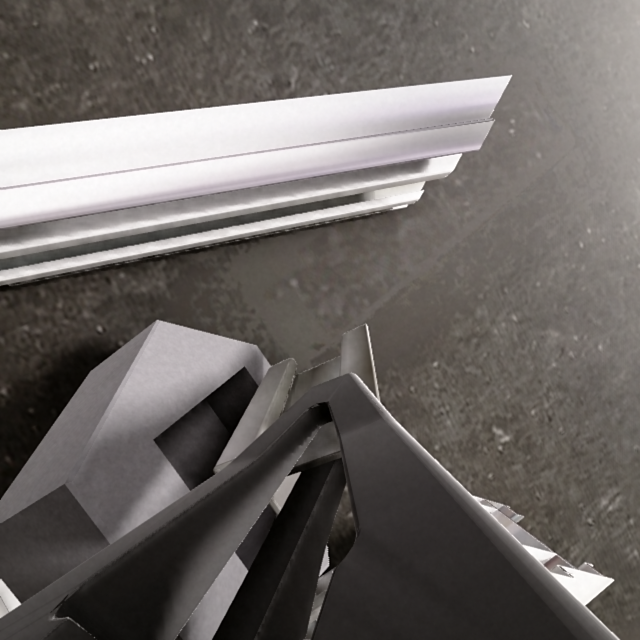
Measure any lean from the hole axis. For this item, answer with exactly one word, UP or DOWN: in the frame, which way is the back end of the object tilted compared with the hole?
DOWN
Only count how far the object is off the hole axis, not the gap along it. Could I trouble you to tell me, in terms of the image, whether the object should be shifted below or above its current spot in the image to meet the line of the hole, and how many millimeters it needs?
Above, 8 mm
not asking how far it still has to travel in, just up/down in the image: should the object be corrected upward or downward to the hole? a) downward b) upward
b
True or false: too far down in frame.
True
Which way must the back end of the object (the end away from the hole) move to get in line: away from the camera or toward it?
Toward it
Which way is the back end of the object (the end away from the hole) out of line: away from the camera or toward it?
Away from the camera
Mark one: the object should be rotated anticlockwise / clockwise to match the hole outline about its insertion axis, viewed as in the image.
clockwise
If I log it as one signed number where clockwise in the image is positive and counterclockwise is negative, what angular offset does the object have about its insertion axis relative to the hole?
-8.4°
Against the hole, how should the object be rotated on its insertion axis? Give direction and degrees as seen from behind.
Clockwise 8.4°
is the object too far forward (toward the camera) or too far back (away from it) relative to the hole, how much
too far back, 4 mm
